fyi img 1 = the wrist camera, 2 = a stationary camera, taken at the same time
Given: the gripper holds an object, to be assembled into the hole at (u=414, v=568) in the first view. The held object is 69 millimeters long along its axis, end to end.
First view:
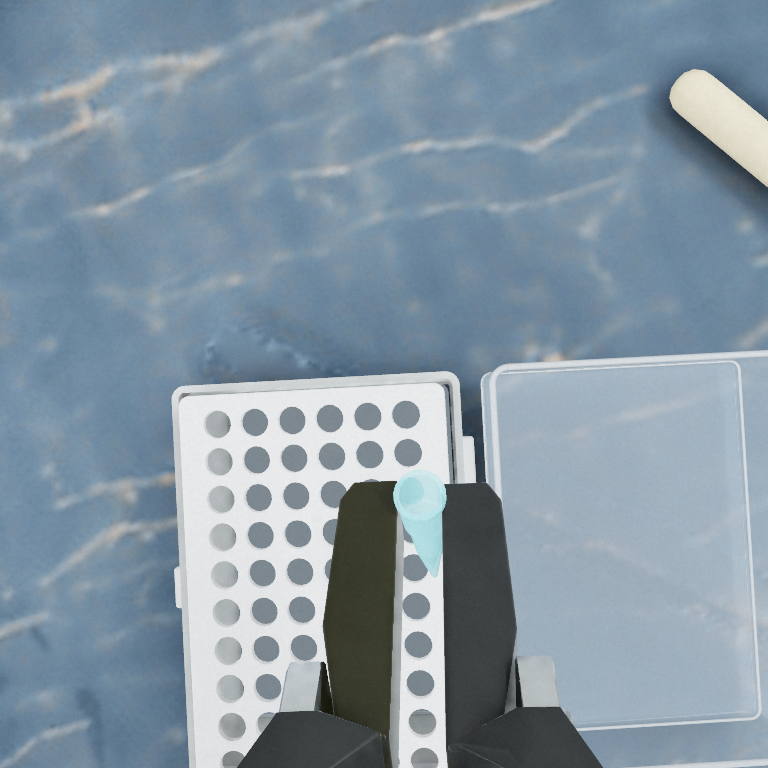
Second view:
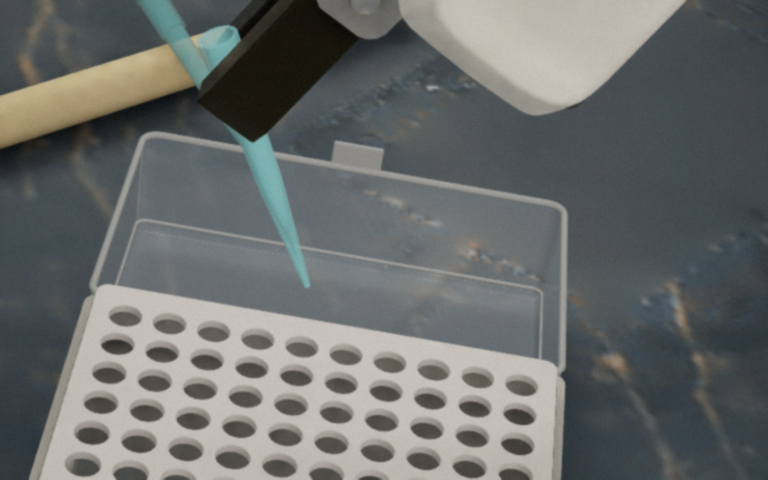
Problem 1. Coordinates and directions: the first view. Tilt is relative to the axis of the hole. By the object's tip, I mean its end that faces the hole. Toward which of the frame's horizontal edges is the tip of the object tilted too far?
Toward the bottom edge
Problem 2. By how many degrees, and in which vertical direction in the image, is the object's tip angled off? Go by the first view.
24° down
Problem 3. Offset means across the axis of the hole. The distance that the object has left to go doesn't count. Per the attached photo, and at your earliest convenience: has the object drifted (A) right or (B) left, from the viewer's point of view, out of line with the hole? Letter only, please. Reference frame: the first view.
A
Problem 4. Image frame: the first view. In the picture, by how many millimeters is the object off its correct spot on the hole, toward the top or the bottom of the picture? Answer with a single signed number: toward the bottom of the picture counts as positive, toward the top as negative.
-2 mm
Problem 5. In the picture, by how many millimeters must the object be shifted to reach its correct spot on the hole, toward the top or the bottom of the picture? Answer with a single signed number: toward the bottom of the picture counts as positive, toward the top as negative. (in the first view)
+2 mm
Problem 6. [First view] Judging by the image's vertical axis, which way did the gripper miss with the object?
Up
